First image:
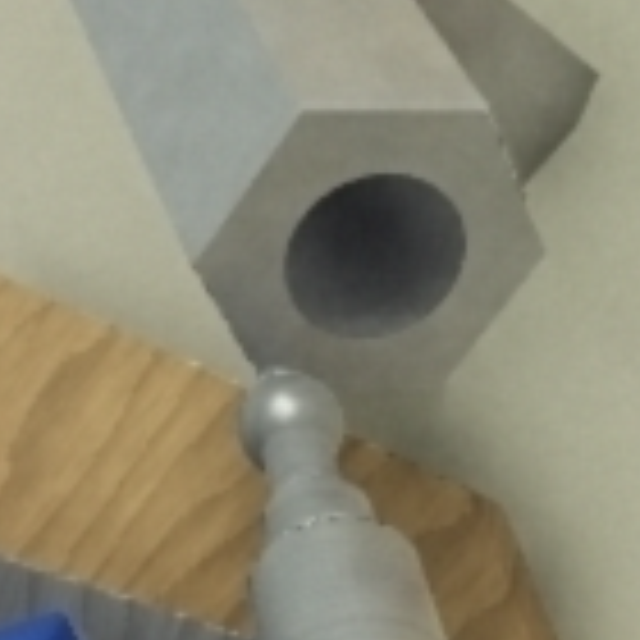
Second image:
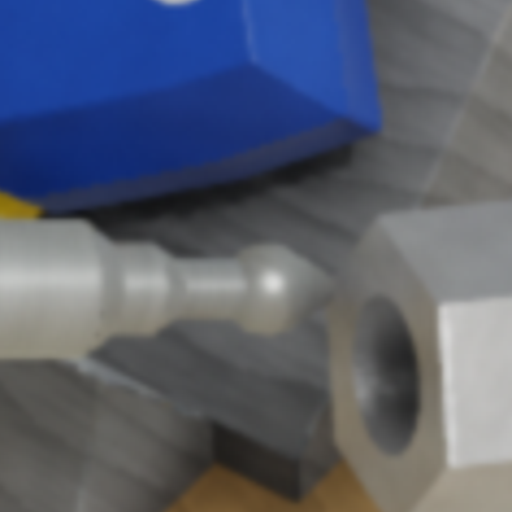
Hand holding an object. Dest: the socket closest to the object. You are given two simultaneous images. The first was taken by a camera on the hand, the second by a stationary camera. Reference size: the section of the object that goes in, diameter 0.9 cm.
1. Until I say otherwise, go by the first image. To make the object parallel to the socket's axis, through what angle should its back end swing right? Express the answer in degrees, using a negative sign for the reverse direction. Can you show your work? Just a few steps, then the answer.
Leading end at (276, 376)
10 mm back along its center line: (307, 488)
If it were straight, that would be at (326, 482)
The difference has a component of 19.3 px left
At about 18.7 px/mm, that's 19.3 / 18.7 = 1.0 mm
Its back end leans asin(1.0 / 10) = 6° that way, so its leading end points right
=> 6
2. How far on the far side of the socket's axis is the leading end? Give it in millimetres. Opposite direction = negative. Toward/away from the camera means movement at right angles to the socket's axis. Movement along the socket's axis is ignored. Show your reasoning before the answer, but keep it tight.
The first image: leading end at (276, 376), socket at (376, 258)
The second image: leading end at (331, 289), socket at (386, 375)
Let g be the gap along the axis, d the offset away from the first image's camera, and s the offset to the right in the first image
s ≈ -8.0 mm
In the first image it looks 2.9 mm out along the axis: 0.59 g + 0.81 d + 0.05 s = 2.9
In the second image it looks 3.0 mm out along the axis: 0.91 g + 0.38 d - 0.15 s = 3.0
Solving: g = 0.4 mm, d = 3.8 mm
=> 3.8
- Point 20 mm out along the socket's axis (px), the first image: (497, 473)
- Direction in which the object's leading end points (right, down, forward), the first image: [-0.28, -0.71, 0.65]
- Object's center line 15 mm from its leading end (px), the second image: (117, 288)
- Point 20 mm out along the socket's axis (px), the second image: (103, 406)
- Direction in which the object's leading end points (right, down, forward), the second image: [0.94, -0.01, 0.35]
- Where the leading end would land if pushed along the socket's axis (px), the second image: (335, 288)
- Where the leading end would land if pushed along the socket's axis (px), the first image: (275, 374)
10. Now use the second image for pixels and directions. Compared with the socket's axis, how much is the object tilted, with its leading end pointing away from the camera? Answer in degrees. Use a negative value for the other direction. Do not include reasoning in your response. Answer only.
-1
